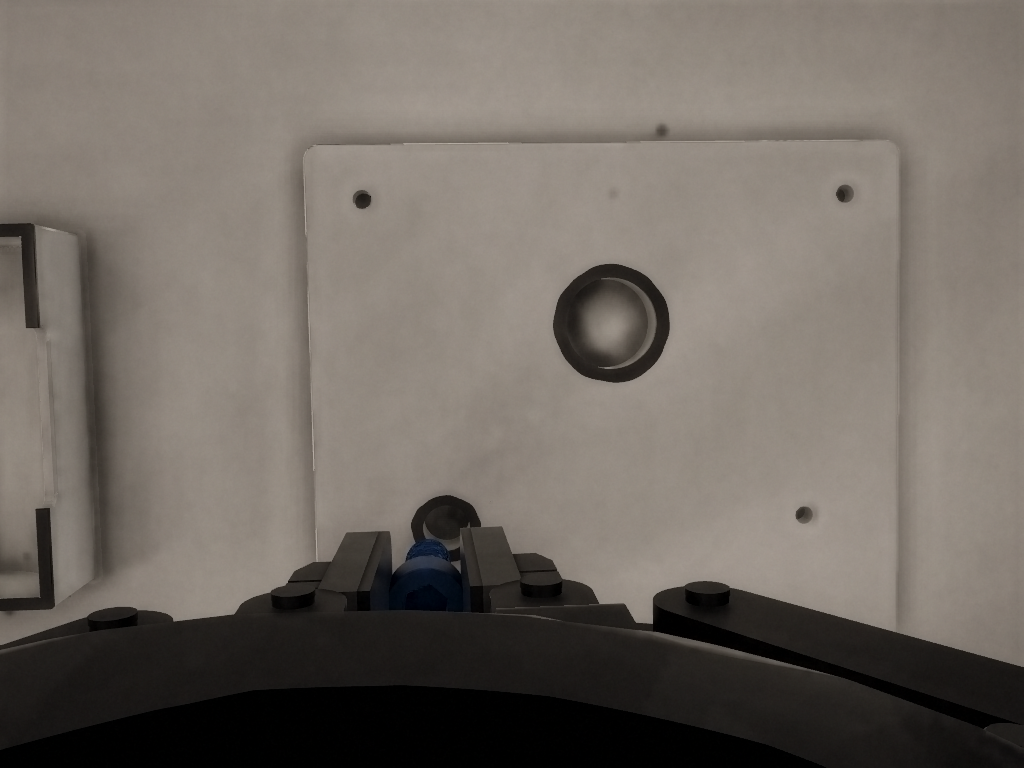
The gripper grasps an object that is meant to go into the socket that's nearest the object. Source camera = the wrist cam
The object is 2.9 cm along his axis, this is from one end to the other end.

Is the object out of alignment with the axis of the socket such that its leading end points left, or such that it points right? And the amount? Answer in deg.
0.8° left

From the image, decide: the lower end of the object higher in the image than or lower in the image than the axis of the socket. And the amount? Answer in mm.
4.8 mm lower

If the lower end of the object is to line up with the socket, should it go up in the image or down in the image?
up

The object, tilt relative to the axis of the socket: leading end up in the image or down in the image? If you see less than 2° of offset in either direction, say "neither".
neither
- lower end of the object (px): (428, 560)
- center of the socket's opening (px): (446, 528)
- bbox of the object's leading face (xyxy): [405, 538, 450, 582]
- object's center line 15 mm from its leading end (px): (427, 583)
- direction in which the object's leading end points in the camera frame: [-0.08, -0.07, 0.99]

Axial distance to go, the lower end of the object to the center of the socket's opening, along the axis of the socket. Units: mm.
Can't tell exactly from nearly end-on: about 0 to 8 mm. A side view would settle it.
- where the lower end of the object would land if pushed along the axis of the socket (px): (429, 554)
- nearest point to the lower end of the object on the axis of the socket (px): (446, 534)
